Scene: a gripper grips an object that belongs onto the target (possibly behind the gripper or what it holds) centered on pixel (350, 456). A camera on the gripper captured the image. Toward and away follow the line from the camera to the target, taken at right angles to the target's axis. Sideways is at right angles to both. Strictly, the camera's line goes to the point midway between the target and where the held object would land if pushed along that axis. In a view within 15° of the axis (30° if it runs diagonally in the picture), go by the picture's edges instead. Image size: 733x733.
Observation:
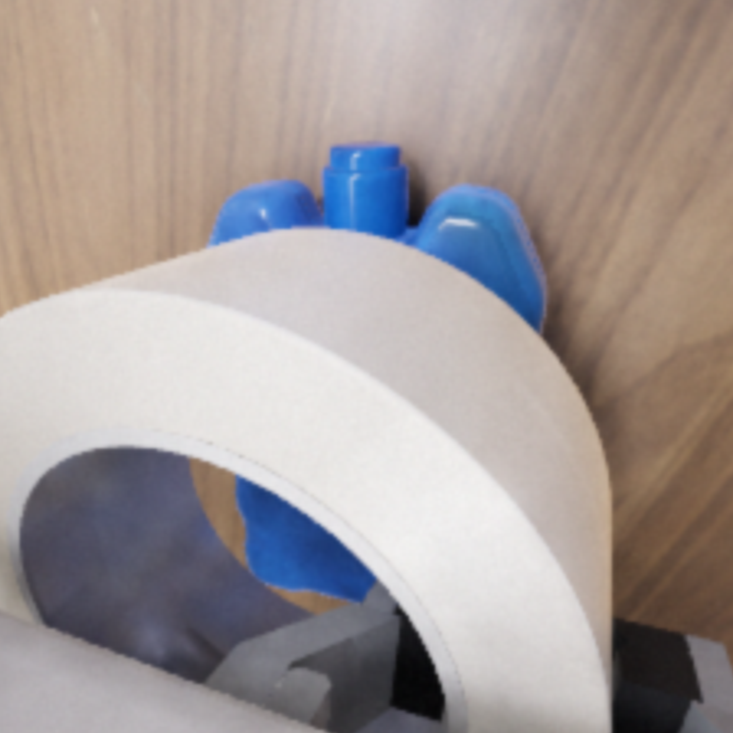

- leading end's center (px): [331, 499]
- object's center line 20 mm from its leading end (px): [292, 551]
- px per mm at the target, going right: 3.6
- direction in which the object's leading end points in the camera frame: [0.38, -0.48, 0.79]
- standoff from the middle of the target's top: 29.2 mm
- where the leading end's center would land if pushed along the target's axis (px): [369, 436]
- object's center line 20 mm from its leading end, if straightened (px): [295, 557]

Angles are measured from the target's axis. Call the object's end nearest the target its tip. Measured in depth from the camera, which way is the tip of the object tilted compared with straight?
Away from the camera

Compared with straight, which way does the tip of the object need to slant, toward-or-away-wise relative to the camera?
Toward the camera

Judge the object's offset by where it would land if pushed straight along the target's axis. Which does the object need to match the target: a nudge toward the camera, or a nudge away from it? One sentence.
It needs a nudge away from the camera.

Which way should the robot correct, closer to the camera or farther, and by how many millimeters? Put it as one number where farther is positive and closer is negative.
+9.4 mm

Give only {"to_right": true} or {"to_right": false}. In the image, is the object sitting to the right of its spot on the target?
{"to_right": true}

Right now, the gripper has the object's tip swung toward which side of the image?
Right

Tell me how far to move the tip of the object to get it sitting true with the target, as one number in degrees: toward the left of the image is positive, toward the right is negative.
3.6°
